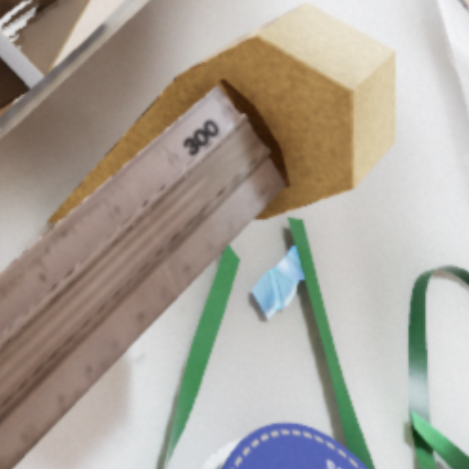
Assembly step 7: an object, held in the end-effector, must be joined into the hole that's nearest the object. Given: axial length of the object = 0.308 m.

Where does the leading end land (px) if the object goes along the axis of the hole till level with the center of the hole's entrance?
(261, 128)

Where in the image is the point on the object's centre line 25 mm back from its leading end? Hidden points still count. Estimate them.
(202, 183)

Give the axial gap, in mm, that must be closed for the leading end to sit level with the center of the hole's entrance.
5 mm

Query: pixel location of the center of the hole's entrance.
(260, 130)

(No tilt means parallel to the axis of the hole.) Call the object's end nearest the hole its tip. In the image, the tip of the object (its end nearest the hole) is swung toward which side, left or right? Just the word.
right

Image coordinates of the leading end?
(254, 134)

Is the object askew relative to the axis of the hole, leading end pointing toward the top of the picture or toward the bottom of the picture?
Up

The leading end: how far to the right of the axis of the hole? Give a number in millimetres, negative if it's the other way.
0
